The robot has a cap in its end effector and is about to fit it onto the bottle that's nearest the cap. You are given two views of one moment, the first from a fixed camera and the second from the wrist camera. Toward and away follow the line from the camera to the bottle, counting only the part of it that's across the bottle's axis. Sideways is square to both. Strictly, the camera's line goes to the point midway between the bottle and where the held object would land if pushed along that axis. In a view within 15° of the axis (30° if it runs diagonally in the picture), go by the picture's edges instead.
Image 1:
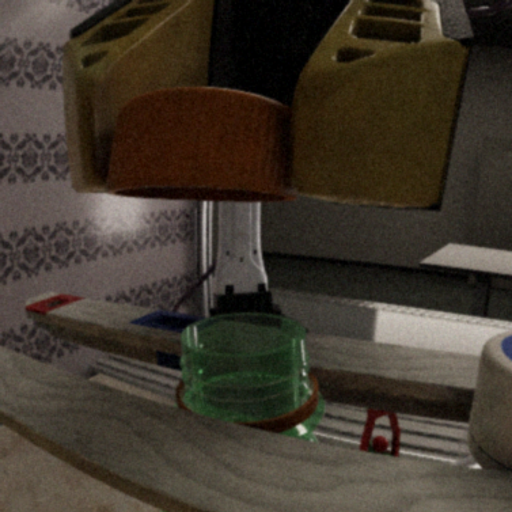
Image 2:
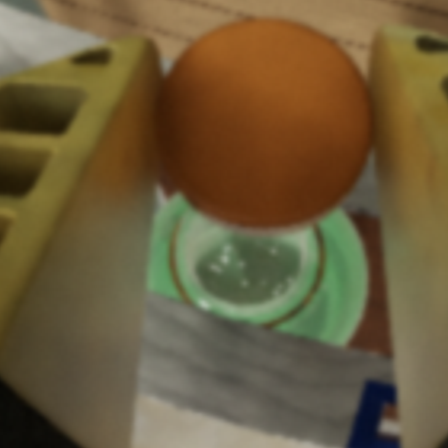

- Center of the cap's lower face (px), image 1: x=201, y=195
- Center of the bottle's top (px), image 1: x=243, y=331
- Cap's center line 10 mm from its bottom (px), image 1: x=209, y=131
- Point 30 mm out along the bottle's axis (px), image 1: x=244, y=170
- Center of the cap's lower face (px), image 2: x=265, y=136
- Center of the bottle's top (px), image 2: x=245, y=246
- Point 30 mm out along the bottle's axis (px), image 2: x=241, y=216
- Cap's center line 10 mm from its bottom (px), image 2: x=264, y=121
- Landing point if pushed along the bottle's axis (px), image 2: x=263, y=177
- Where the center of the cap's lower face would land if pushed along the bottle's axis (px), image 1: x=206, y=355
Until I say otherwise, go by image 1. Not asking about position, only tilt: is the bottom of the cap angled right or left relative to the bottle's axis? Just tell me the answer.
Left
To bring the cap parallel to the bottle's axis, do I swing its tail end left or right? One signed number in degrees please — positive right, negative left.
-3
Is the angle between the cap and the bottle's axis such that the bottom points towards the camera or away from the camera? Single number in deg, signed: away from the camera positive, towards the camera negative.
-5
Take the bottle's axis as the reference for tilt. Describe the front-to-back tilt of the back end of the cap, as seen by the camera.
Leaning away from the camera
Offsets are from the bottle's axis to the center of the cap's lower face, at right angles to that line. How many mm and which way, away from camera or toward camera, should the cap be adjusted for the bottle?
11.3 mm away from the camera.
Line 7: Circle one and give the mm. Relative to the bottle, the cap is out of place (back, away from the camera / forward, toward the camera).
Forward, toward the camera, 11.3 mm
